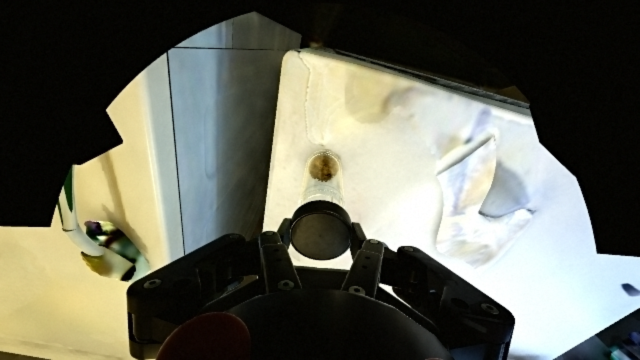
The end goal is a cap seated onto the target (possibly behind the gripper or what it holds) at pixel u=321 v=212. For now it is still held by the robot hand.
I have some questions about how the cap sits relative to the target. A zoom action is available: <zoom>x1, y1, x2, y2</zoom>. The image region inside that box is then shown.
<zoom>260, 150, 380, 270</zoom>
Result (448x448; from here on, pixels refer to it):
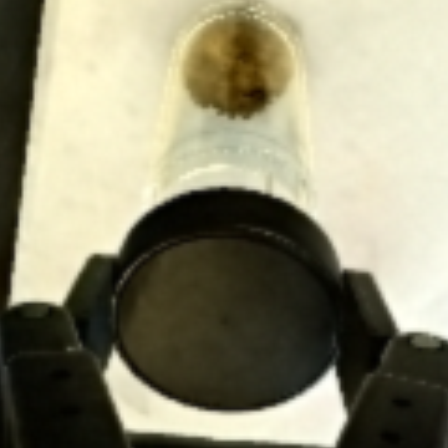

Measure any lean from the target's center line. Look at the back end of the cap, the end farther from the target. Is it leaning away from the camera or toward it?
Toward it

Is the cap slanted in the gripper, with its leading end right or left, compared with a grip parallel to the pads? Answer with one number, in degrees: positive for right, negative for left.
0

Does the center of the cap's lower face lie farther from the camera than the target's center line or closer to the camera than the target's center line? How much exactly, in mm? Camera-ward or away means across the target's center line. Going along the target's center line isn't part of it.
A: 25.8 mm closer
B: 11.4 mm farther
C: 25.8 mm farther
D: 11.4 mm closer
D

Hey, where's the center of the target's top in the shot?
[228, 234]

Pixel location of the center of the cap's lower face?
[228, 282]

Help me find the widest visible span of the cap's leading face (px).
227

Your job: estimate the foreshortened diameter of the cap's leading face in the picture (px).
181

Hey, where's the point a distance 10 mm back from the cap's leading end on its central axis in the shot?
[226, 312]

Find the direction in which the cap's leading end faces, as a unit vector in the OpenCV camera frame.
[0.04, -0.45, 0.89]

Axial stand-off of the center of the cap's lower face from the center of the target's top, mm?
31.7 mm

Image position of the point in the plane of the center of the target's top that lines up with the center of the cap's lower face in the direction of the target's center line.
[234, 198]

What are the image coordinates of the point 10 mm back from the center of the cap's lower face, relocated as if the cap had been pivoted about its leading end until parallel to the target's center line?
[226, 314]
